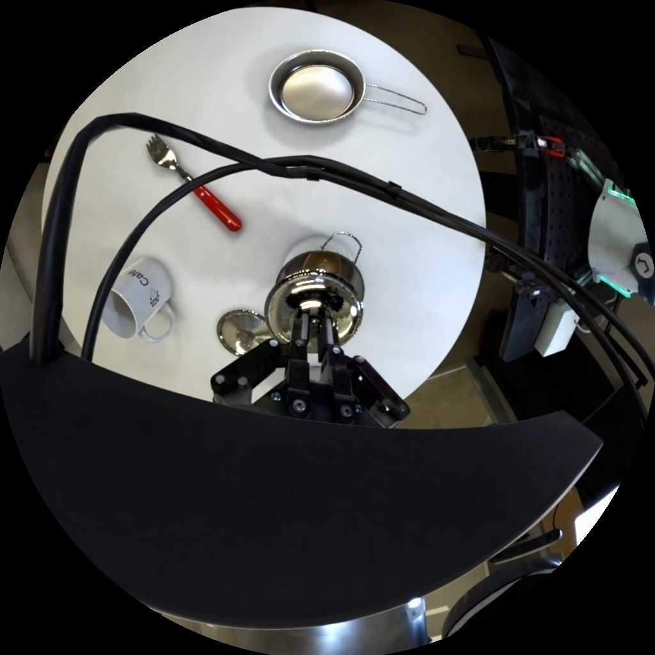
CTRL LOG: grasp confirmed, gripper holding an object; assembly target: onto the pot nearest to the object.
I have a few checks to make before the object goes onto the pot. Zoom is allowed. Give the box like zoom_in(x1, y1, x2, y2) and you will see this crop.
zoom_in(210, 170, 400, 360)
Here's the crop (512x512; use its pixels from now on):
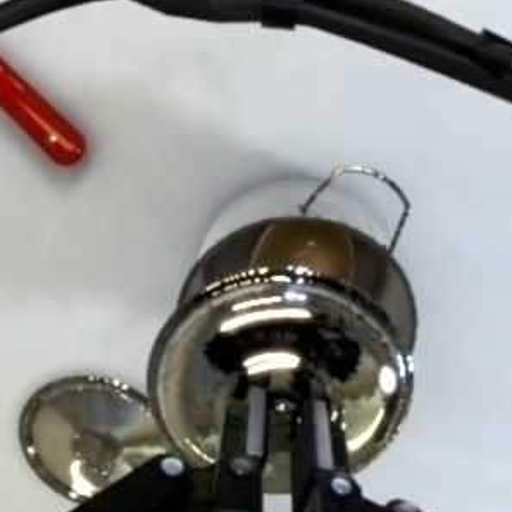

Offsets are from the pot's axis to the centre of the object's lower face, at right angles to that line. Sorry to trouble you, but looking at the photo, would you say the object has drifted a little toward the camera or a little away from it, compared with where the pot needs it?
away

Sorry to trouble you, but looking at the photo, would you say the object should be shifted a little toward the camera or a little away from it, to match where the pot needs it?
toward

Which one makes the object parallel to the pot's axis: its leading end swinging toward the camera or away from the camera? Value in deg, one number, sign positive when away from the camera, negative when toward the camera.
-0.5

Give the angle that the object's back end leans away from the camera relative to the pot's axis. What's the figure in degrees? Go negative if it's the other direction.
-0.5
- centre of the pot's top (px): [296, 332]
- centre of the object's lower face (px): [279, 393]
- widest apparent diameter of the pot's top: 245 px
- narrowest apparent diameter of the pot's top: 215 px
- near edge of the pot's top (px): [296, 213]
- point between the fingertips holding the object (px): [279, 415]
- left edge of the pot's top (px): [174, 335]
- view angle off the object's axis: 32.8°
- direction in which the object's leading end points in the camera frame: [-0.05, -0.58, 0.81]
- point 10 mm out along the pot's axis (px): [297, 345]
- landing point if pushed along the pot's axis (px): [280, 353]
